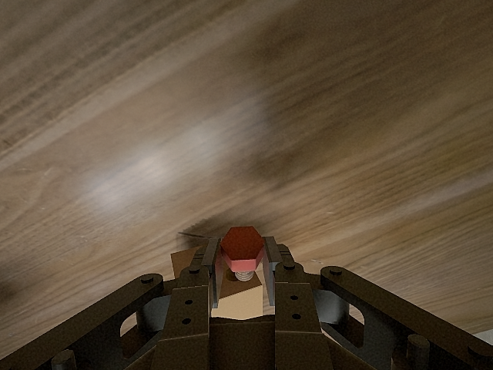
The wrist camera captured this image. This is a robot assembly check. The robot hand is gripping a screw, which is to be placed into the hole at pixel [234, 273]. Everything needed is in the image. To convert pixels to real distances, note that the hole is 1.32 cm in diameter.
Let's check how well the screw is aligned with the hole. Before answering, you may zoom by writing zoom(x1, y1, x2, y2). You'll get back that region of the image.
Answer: zoom(160, 180, 310, 330)
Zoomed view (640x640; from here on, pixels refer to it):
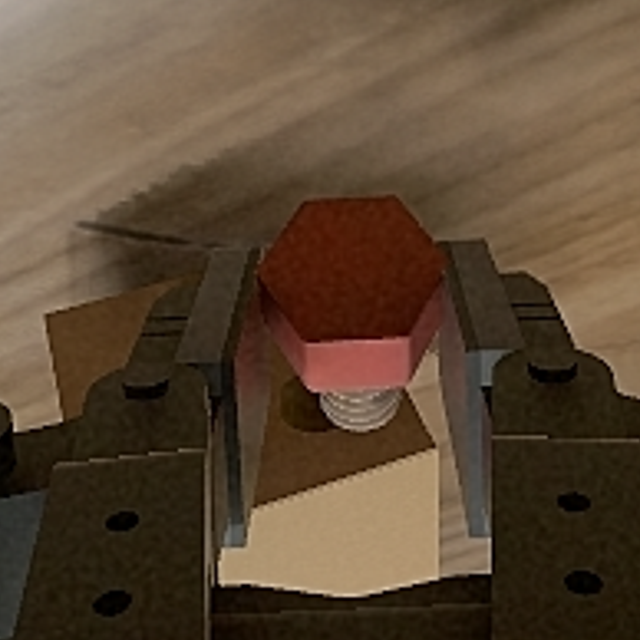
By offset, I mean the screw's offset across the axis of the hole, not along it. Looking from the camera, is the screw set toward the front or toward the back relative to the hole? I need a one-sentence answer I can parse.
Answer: It is set toward the front.
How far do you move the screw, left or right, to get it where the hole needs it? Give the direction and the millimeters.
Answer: 6.9 mm left
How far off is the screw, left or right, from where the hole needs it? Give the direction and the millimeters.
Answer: 6.9 mm right
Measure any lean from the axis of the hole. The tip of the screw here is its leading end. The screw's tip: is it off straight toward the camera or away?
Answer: Away, by 14°.
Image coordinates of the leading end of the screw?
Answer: (360, 394)
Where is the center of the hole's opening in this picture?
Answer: (316, 400)
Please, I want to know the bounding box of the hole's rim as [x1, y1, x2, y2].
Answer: [276, 369, 357, 432]
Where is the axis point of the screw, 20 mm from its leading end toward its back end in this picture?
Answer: (356, 322)
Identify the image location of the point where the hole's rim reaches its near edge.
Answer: (318, 432)
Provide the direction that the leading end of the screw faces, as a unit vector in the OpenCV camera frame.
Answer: [0.03, 0.72, 0.69]
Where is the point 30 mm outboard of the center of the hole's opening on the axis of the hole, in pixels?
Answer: (307, 259)
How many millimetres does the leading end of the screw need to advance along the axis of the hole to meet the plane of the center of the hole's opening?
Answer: 12.9 mm
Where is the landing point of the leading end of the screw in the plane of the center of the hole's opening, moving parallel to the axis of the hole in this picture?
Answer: (363, 454)
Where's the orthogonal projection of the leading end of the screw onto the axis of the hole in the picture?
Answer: (312, 342)
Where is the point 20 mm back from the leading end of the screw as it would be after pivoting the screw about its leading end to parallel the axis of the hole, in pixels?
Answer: (356, 293)
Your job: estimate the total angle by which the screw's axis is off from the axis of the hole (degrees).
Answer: 14
